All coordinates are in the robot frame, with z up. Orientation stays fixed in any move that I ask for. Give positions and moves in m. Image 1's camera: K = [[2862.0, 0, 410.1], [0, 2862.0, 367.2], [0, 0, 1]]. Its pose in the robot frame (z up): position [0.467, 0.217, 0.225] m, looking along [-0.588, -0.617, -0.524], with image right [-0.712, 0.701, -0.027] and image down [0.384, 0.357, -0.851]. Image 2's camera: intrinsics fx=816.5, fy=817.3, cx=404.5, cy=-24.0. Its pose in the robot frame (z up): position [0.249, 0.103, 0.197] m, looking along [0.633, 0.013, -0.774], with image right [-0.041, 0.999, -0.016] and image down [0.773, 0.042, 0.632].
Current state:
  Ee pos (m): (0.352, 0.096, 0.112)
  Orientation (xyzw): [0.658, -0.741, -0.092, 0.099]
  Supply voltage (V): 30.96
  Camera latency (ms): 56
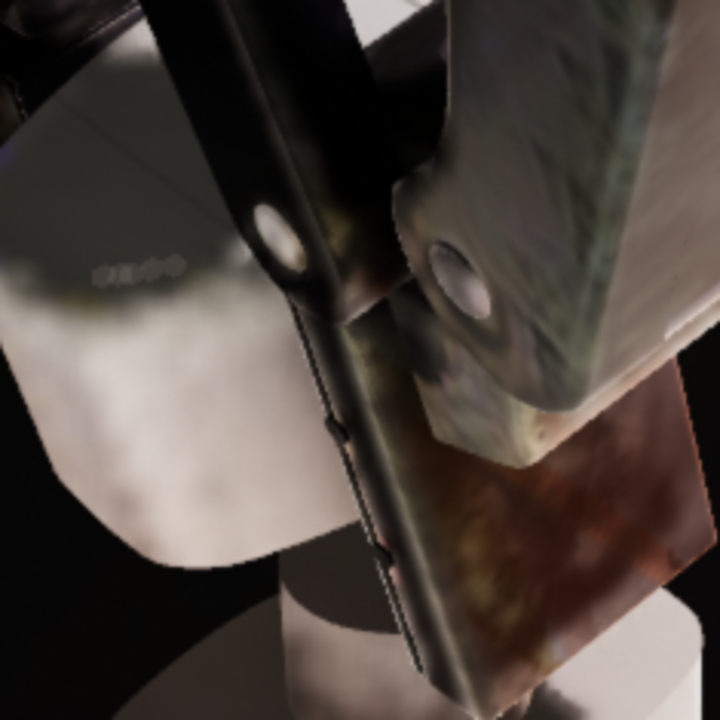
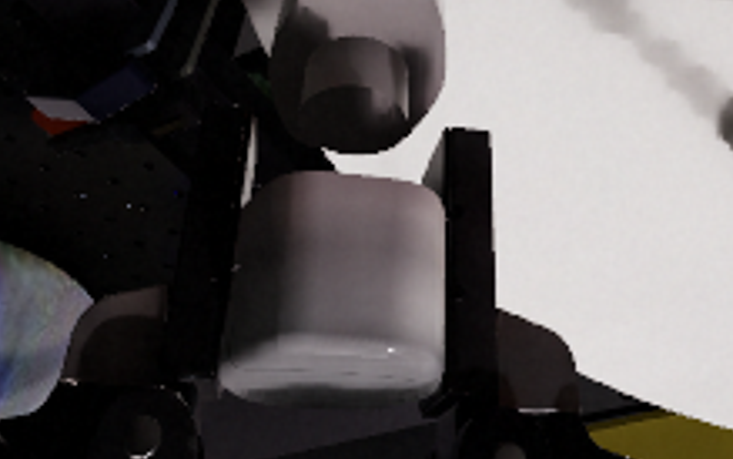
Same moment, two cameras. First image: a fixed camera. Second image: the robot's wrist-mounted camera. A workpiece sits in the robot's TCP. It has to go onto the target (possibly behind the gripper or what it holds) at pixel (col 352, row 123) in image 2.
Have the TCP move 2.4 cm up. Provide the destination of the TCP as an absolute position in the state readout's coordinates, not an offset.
(0.352, 0.096, 0.136)
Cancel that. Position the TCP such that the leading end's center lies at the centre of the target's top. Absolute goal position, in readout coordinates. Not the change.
(0.350, 0.097, 0.093)
